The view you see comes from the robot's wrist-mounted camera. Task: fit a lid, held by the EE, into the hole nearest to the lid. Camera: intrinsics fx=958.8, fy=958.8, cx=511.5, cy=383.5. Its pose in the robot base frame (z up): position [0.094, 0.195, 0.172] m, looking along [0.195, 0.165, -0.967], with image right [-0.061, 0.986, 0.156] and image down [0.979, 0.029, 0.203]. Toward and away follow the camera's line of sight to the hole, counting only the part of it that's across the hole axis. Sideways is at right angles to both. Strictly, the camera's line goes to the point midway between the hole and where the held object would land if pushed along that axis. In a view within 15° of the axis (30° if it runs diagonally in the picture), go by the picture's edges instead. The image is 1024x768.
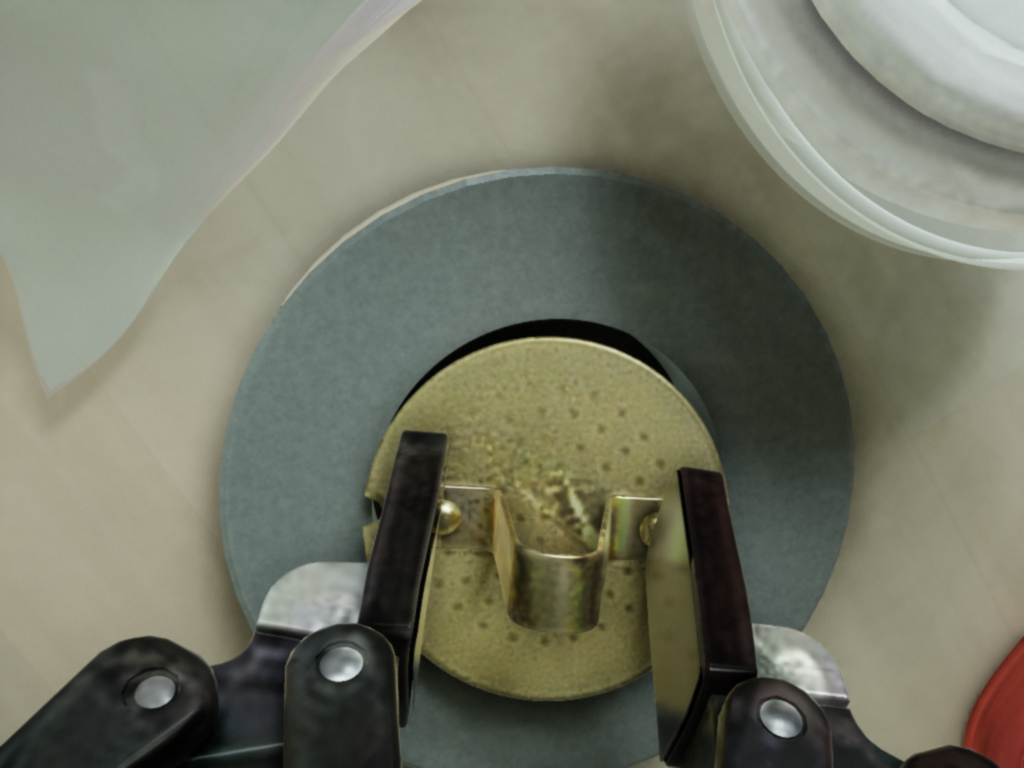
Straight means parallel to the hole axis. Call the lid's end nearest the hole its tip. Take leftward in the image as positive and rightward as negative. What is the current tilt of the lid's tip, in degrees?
-3°
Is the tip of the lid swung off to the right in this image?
Yes.
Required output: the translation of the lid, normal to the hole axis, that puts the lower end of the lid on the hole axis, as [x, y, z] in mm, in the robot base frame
[-1.7, 2.0, 0.0]
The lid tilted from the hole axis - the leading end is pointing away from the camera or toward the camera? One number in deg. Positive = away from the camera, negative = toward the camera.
+9
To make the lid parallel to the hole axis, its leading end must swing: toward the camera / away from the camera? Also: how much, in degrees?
Toward, 9 degrees
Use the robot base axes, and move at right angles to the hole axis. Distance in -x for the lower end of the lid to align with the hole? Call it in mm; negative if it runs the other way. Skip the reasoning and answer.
+2
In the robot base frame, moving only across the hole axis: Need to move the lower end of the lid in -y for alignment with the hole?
No
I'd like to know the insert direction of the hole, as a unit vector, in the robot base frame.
[0.00, 0.00, -1.00]
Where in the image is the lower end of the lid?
[547, 519]
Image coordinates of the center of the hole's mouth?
[553, 498]
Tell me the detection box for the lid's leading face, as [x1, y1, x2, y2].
[365, 336, 724, 695]
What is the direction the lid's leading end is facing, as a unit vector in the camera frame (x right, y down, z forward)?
[-0.03, -0.09, 1.00]
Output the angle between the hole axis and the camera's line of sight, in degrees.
22 degrees
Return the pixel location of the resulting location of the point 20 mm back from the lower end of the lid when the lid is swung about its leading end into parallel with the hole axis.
[574, 567]
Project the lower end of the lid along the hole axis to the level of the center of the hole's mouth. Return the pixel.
[541, 507]
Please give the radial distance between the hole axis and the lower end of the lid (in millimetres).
3 mm
